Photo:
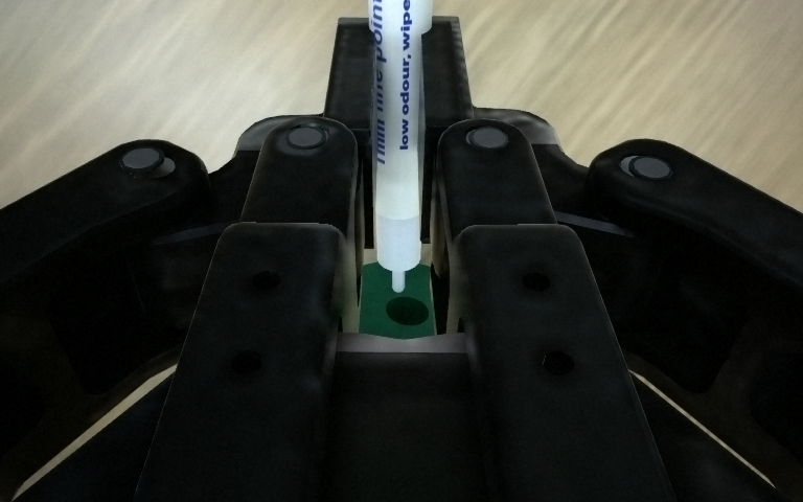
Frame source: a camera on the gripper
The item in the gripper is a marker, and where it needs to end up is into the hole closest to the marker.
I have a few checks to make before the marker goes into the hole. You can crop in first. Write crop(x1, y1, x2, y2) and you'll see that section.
crop(300, 130, 540, 370)
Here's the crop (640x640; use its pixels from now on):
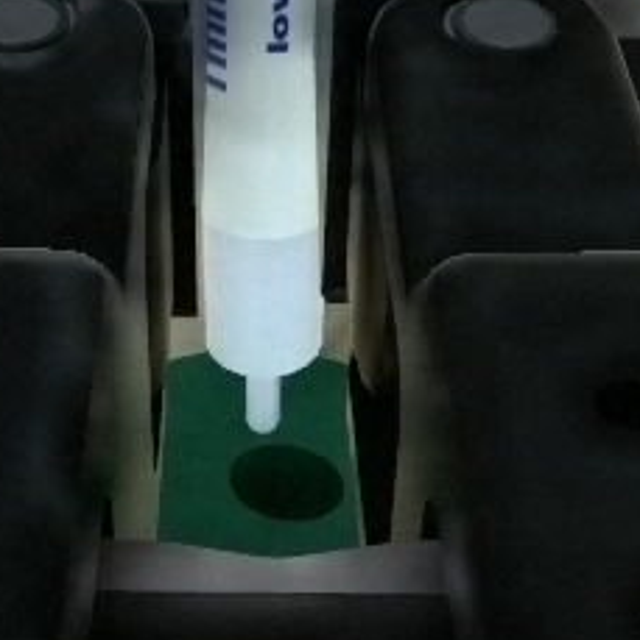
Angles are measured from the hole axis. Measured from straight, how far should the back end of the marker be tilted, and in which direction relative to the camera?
6°, away from the camera
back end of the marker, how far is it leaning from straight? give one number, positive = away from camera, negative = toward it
-6°
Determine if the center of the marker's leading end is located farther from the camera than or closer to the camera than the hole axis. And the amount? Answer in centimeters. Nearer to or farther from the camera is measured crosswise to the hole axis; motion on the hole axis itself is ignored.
Farther, 0.13 cm
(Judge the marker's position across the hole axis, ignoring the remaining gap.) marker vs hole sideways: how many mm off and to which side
2.8 mm, left
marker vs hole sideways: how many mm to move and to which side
2.8 mm, right
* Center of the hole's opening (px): [286, 481]
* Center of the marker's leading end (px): [263, 429]
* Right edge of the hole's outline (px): [344, 492]
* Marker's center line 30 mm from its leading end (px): [265, 144]
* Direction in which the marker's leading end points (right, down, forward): [-0.01, 0.76, 0.65]
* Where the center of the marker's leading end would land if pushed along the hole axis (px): [256, 466]
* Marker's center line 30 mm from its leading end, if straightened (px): [314, 130]
